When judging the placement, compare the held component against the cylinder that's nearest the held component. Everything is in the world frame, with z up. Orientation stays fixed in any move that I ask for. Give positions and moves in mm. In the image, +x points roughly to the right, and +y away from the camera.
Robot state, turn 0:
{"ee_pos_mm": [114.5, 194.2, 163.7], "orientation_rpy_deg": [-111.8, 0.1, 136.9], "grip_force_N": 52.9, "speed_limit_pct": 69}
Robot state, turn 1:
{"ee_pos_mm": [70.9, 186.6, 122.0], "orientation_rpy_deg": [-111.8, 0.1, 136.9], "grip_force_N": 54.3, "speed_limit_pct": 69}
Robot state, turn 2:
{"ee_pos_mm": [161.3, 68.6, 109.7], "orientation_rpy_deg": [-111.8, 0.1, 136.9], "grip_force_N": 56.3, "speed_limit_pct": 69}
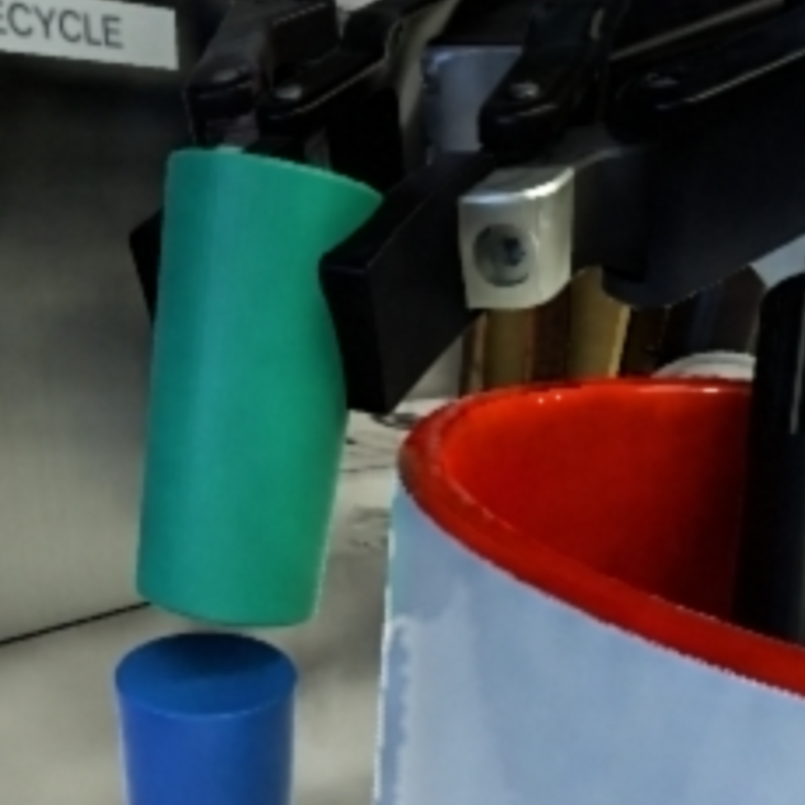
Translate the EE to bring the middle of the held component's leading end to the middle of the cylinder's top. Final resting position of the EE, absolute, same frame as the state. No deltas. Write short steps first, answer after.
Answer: Now at [161.3, 68.6, 109.7]
Move by [-3.7, -5.7, -9.5]
x: 161.3 - 3.7 = 157.6
y: 68.6 - 5.7 = 62.9
z: 109.7 - 9.5 = 100.2
Answer: [157.6, 62.9, 100.2]
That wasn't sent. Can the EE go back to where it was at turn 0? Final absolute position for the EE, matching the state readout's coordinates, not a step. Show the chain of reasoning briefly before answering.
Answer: Now at [161.3, 68.6, 109.7]
Move by [-46.8, 125.6, 54.0]
x: 161.3 - 46.8 = 114.5
y: 68.6 + 125.6 = 194.2
z: 109.7 + 54.0 = 163.7
Answer: [114.5, 194.2, 163.7]
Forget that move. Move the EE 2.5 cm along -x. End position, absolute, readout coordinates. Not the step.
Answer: [136.3, 68.6, 109.7]
